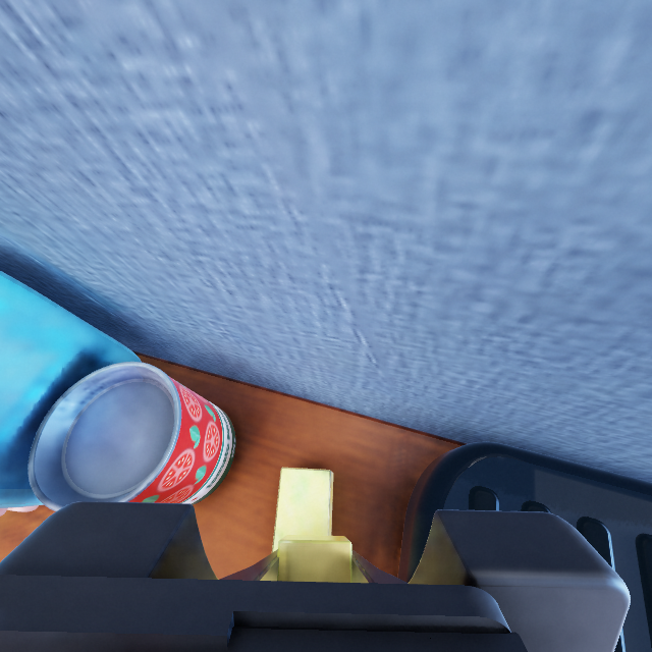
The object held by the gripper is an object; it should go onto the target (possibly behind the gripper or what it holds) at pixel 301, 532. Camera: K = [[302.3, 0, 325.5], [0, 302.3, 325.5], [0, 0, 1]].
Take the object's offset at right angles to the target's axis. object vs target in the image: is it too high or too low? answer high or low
low
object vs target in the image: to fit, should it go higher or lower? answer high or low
high
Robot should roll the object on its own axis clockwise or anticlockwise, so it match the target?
clockwise
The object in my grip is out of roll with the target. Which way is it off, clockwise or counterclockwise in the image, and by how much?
Counterclockwise, by 3°.
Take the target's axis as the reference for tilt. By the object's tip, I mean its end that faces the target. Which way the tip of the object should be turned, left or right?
It should be turned to the right.
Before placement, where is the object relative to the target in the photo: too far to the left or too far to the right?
It's too far to the right.
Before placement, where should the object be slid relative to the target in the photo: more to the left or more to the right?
It should be slid more to the left.
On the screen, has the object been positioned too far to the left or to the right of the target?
It has been positioned too far to the right.
